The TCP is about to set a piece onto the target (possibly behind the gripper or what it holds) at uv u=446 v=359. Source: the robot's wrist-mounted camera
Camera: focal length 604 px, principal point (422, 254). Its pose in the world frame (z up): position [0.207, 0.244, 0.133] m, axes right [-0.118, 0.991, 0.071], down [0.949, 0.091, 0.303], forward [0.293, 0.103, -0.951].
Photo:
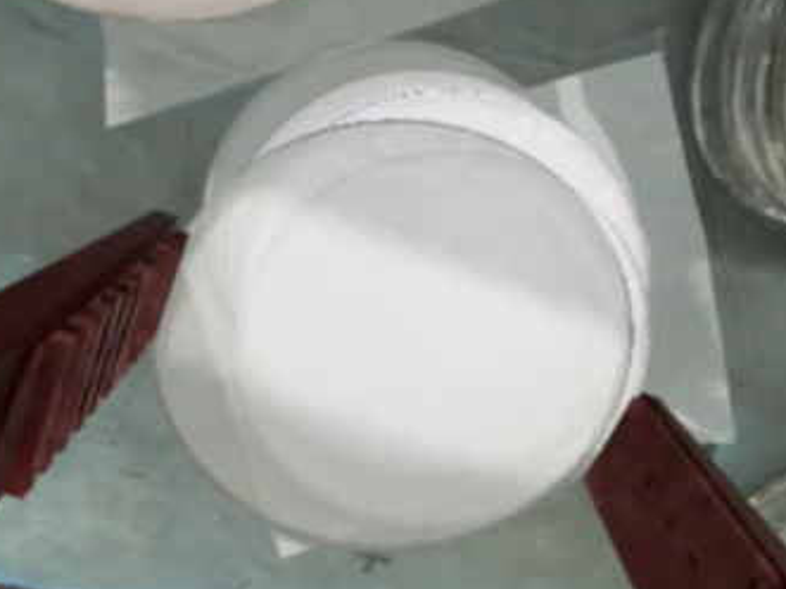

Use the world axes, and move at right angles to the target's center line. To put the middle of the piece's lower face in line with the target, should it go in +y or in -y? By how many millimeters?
+y, 11.1 mm

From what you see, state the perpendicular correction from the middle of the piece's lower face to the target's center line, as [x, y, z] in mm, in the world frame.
[4.7, 11.1, 0.0]

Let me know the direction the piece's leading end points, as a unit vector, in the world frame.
[-0.01, 0.01, -1.00]

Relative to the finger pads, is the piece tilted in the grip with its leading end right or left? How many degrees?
Unclear from this view: probably between 27.0° left and 8.0° right. A closer look or another angle would help.

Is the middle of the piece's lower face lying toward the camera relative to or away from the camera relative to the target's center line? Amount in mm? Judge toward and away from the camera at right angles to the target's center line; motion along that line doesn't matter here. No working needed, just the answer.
Toward, 7.4 mm

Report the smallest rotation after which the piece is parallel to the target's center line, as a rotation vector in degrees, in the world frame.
[-1, 0, 0]
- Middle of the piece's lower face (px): (396, 356)
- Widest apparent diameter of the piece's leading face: 477 px
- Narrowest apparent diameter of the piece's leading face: 422 px
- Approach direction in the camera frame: [-0.07, -0.30, 0.95]
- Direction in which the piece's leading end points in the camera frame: [-0.06, -0.31, 0.95]
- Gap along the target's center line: 9.9 mm
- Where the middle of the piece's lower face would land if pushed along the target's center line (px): (394, 333)
